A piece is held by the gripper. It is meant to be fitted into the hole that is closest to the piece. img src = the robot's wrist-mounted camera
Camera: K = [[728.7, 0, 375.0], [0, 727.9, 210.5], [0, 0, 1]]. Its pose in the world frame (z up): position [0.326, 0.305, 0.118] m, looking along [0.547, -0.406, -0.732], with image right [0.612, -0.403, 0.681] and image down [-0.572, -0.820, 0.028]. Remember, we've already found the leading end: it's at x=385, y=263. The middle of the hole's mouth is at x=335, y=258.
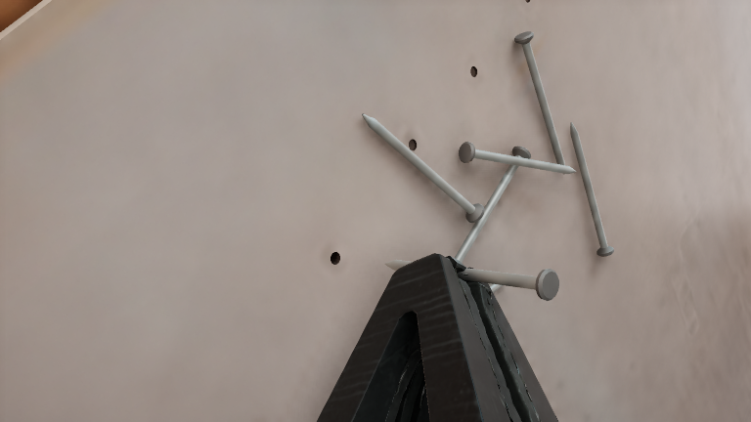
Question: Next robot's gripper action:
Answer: Tilt the piece's back end 5° away from the camera, pivoting on its leading end. Move the piece 6.4 mm towards the camera. Then guide it straight in.
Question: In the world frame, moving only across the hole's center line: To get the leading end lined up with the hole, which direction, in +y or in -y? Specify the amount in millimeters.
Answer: +y, 4.3 mm
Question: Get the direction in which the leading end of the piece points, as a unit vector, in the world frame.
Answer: [0.07, -0.05, -1.00]
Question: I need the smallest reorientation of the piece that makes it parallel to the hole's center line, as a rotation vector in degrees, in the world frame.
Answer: [3, 4, 0]
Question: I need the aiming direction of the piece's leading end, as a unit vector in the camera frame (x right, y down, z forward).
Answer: [-0.62, -0.02, 0.79]
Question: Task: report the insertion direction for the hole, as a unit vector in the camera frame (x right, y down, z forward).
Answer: [-0.68, -0.03, 0.73]
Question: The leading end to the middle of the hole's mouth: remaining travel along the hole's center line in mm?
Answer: 7.1 mm
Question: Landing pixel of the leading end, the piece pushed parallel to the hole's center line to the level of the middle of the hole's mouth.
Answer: x=360, y=260
